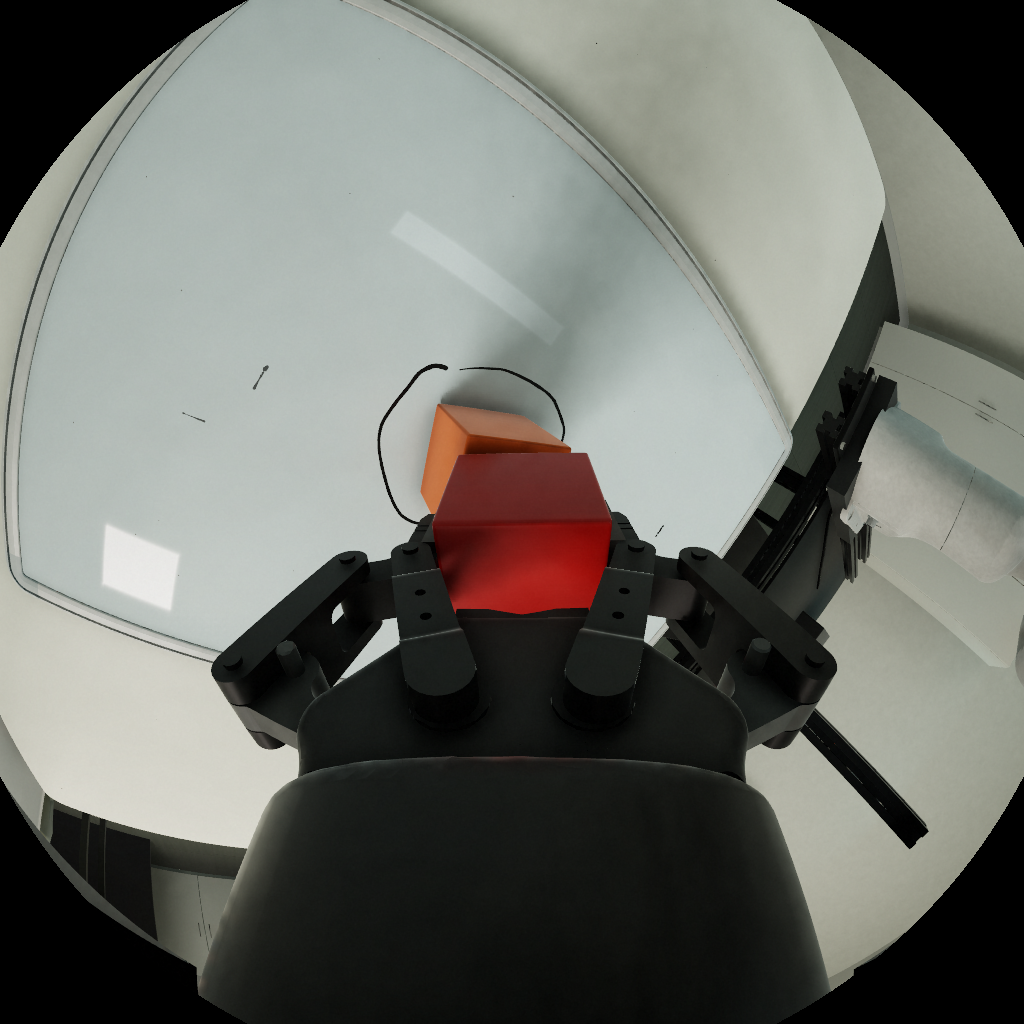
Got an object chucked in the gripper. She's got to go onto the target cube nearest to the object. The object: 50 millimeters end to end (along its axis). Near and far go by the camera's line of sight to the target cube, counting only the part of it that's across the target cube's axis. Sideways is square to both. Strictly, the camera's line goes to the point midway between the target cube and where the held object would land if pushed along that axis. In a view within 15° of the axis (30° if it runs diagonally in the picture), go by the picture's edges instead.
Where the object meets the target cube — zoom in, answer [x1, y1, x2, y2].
[380, 350, 670, 640]
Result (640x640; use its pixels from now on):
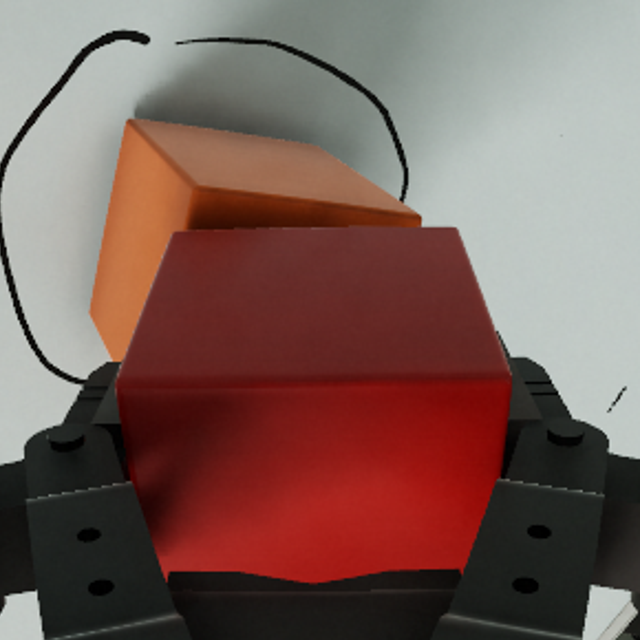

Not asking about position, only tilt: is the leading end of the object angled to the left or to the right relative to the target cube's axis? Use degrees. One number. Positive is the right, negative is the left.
+20

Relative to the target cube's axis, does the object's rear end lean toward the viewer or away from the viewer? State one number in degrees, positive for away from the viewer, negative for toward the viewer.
-17

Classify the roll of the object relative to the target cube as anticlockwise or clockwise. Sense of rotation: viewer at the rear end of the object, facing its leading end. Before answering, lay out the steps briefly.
Across its leading end, its midline runs from (183, 352) to (451, 348)
Matched to the target cube, that would run from (185, 316) to (443, 383)
So it's rolled about 17° anticlockwise
Answer: Anticlockwise

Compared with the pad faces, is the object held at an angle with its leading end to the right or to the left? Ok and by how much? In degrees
0 deg

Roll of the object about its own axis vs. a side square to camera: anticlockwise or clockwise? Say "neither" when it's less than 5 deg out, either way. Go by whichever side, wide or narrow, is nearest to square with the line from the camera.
neither

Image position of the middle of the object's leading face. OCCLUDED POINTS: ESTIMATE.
(317, 350)

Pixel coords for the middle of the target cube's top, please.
(286, 321)

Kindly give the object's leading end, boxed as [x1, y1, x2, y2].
[170, 223, 458, 459]

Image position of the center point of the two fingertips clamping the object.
(317, 391)

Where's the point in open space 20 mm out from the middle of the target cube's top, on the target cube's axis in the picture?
(332, 371)

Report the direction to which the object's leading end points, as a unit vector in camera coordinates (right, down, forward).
[0.03, -0.51, 0.86]

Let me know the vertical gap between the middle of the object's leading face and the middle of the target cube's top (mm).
12.8 mm

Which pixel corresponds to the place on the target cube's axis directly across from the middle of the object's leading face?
(314, 352)

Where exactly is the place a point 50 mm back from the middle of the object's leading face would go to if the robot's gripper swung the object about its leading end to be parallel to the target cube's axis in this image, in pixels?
(466, 514)

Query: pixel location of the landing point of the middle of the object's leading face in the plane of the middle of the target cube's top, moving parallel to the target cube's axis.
(288, 319)
